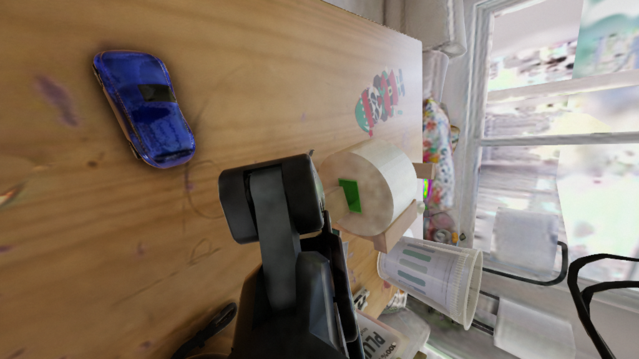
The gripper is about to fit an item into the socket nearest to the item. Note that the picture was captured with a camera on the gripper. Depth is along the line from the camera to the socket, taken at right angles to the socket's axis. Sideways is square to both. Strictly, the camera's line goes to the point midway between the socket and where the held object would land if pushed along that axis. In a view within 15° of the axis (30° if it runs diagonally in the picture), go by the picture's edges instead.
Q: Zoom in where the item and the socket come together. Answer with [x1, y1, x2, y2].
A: [300, 160, 400, 260]
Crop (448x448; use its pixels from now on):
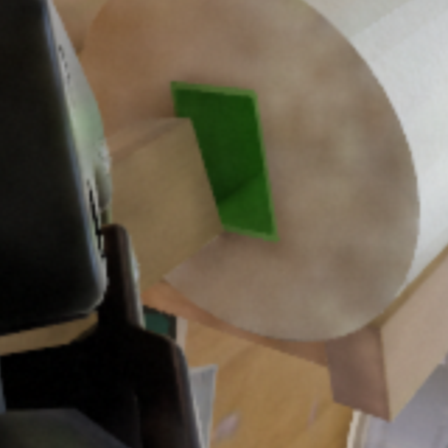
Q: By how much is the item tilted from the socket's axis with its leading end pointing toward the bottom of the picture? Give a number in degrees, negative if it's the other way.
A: 0
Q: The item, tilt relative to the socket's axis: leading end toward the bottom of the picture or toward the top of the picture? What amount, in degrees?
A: 0 degrees
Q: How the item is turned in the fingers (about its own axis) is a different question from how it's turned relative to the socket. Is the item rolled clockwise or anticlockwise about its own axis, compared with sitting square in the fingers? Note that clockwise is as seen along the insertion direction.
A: Anticlockwise
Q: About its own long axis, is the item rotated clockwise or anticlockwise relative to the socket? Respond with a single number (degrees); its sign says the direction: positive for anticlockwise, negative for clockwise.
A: +8
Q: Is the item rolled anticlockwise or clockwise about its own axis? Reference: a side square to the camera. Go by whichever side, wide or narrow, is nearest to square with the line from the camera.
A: Clockwise
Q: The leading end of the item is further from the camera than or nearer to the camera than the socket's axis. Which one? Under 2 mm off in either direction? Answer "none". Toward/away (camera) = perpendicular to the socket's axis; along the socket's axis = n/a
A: Further
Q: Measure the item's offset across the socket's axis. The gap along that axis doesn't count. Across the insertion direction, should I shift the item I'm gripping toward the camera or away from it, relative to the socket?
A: I should shift it toward the camera.
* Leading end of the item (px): (181, 174)
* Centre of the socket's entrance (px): (223, 161)
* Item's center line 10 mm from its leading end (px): (149, 195)
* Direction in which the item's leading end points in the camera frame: [0.68, -0.35, 0.64]
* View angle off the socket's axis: 45 degrees
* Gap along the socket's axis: 3.9 mm
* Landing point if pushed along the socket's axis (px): (193, 166)
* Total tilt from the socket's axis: 0 degrees
